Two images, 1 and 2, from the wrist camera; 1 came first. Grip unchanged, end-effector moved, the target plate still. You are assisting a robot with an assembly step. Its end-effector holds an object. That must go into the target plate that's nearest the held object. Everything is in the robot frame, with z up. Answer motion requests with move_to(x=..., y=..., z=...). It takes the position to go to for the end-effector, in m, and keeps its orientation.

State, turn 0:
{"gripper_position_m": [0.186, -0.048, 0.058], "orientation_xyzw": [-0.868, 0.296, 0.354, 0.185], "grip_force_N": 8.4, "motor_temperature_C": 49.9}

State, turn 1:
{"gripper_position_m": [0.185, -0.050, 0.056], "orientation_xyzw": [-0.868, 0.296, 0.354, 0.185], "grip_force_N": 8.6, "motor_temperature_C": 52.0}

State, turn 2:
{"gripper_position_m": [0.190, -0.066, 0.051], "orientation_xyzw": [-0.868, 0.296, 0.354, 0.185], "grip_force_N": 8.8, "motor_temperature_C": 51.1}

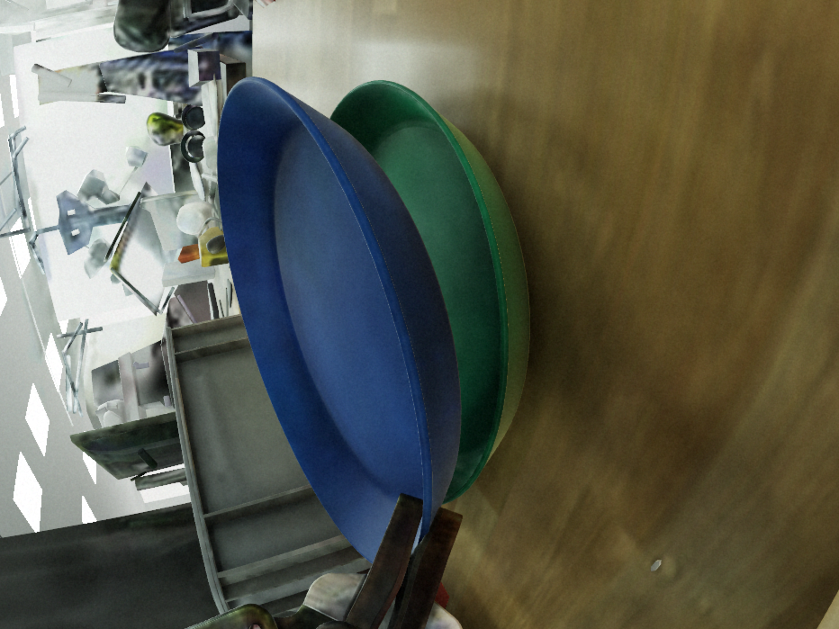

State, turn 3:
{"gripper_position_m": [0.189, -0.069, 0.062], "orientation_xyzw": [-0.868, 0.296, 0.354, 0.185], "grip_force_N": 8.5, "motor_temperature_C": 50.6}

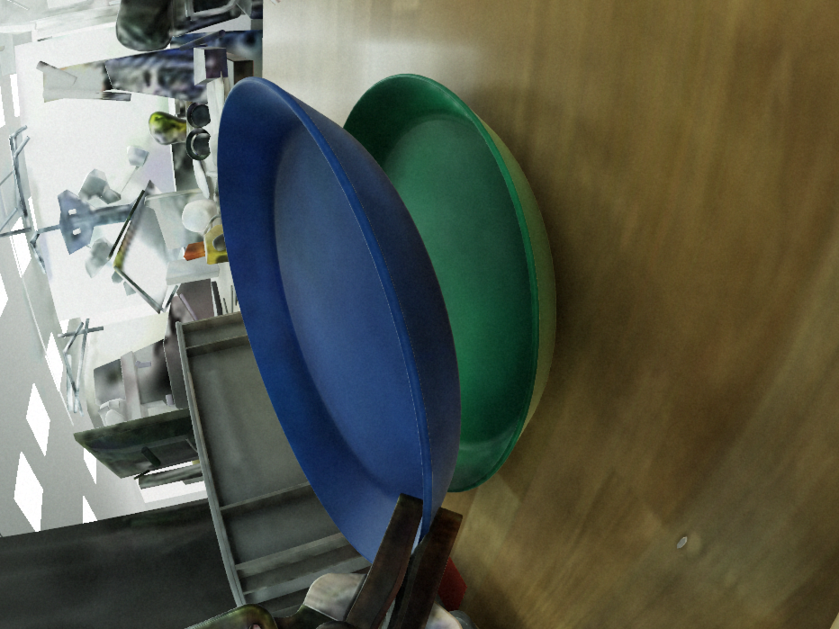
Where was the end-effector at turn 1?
[0.185, -0.050, 0.056]
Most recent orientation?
[-0.868, 0.296, 0.354, 0.185]
